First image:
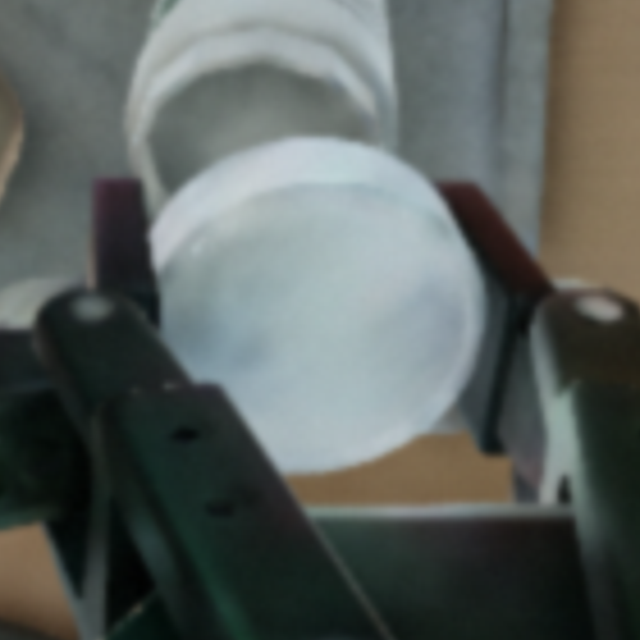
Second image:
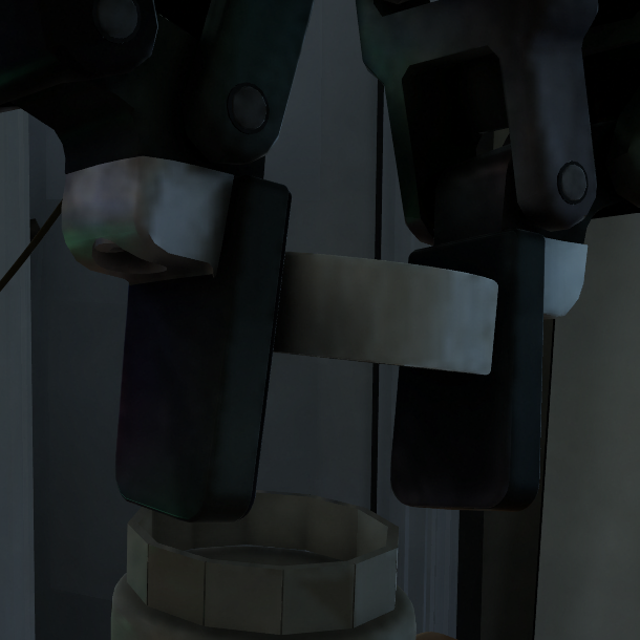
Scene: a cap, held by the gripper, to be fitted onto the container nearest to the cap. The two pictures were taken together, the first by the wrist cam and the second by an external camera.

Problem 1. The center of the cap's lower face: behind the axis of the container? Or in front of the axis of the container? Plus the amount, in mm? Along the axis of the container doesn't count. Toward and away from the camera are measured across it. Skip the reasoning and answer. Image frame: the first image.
3.9 mm behind

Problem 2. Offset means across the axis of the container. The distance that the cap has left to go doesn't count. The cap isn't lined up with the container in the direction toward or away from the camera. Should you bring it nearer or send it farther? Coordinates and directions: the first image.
Nearer

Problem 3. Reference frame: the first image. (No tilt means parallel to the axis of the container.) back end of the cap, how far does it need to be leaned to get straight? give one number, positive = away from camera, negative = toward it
+3.8°

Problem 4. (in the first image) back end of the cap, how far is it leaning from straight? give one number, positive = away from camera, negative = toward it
-3.8°

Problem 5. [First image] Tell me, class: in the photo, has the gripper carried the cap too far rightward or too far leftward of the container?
It has carried it too far rightward.

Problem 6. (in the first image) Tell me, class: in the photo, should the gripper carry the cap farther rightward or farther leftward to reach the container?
It should carry it farther leftward.

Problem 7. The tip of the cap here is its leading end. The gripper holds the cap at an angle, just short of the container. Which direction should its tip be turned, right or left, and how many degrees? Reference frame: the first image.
Right, 8.9 degrees

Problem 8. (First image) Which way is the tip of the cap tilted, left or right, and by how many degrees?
Left, 8.9 degrees

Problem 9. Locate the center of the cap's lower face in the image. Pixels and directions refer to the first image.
[299, 285]

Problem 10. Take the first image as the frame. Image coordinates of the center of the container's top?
[255, 168]

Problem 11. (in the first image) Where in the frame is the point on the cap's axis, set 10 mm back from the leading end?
[312, 328]

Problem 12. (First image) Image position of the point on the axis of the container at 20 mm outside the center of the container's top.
[250, 246]

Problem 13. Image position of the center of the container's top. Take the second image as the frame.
[262, 524]

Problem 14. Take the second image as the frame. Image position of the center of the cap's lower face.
[324, 357]

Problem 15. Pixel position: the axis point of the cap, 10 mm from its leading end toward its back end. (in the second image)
[332, 281]

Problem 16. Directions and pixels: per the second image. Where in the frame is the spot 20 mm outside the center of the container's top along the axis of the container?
[266, 376]

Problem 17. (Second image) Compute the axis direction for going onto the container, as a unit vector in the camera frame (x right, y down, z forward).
[-0.01, 0.99, 0.11]

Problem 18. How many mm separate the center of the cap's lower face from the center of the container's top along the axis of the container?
22.7 mm

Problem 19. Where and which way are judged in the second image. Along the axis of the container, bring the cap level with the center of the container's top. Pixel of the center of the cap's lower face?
[318, 525]

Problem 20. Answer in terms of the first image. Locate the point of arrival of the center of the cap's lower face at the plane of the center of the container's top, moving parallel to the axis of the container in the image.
[300, 194]

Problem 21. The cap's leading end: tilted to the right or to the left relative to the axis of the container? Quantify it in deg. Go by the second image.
4.2° left

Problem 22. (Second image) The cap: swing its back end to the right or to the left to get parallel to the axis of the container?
left
